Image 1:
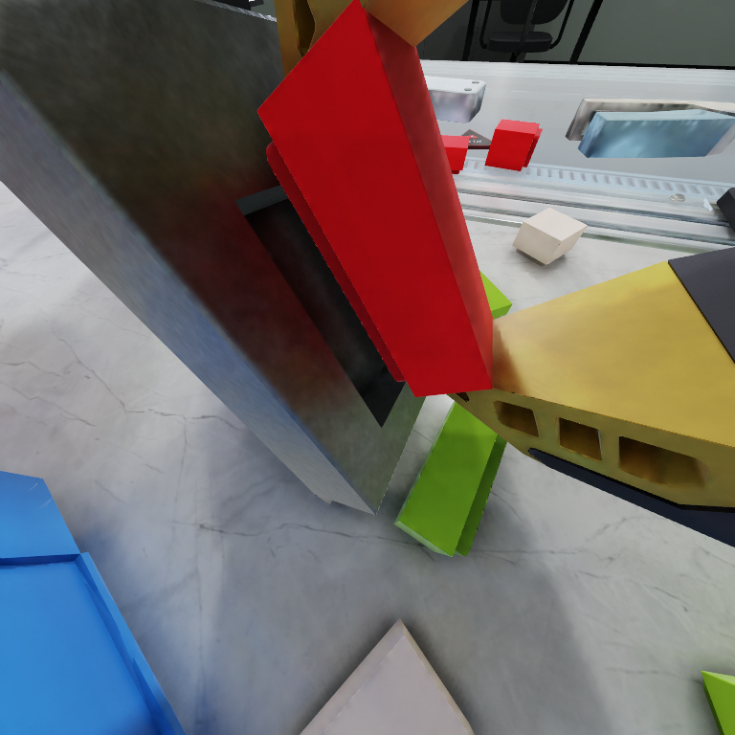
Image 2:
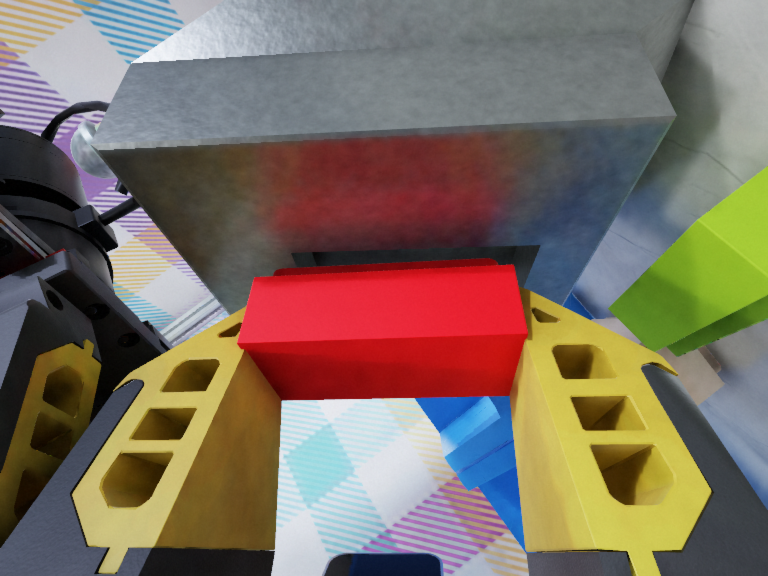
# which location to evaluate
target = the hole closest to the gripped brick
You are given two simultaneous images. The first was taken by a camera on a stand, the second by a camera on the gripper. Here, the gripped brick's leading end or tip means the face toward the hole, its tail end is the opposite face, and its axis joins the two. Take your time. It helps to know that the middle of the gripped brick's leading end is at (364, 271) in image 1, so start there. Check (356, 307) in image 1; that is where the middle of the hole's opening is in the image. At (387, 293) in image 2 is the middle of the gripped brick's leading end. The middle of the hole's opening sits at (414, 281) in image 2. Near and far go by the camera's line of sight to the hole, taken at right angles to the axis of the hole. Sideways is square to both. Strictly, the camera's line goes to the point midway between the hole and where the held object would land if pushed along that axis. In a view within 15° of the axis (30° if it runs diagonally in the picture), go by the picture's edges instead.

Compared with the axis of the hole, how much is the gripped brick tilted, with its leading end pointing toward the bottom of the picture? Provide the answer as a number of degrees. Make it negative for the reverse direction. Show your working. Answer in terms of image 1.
Leading end at (364, 271)
20 mm back along its center line: (438, 239)
If it were straight, that would be at (436, 243)
The difference has a component of 4.0 px toward the top of the picture
At about 4.95 px/mm, that's 4.0 / 4.95 = 0.8 mm
Its tail end leans asin(0.8 / 20) = 2° that way, so its leading end points toward the bottom of the picture
So: 2
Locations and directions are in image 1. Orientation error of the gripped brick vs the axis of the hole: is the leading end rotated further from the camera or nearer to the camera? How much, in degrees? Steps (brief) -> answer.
If it were straight, the gripped brick would be seen about 55° from end-on
It's seen about 62° from end-on
Its tail end leans 62 - 55 = 7° further from the camera, so its leading end points nearer to the camera
So: nearer, 7°
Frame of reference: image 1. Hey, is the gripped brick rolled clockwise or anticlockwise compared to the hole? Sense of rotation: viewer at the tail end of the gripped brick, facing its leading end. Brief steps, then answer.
Across its leading end, its midline runs from (296, 141) to (408, 357)
Matched to the hole, that would run from (299, 141) to (407, 359)
So it's rolled about 2° anticlockwise
So: anticlockwise
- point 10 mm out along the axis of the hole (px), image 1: (385, 299)
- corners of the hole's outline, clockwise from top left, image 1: (233, 200), (327, 169), (416, 360), (381, 428)
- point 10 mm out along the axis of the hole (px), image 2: (414, 312)
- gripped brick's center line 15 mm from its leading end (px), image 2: (385, 340)
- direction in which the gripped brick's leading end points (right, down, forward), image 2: [0.02, -0.79, 0.61]
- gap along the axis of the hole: 5.6 mm
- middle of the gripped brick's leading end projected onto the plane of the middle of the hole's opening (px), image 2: (387, 276)
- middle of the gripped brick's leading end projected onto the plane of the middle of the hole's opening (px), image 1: (348, 278)
